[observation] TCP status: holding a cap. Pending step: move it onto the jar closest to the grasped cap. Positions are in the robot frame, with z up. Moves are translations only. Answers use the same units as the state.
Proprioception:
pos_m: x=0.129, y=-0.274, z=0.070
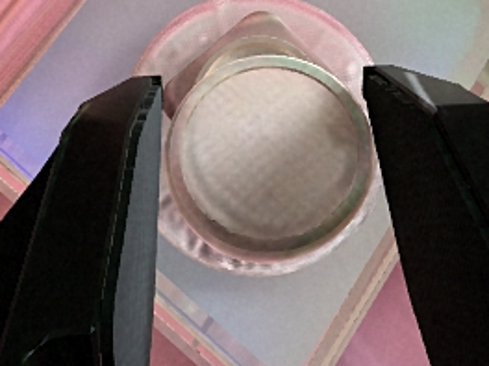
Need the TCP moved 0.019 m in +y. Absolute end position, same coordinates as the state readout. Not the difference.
x=0.129, y=-0.255, z=0.070
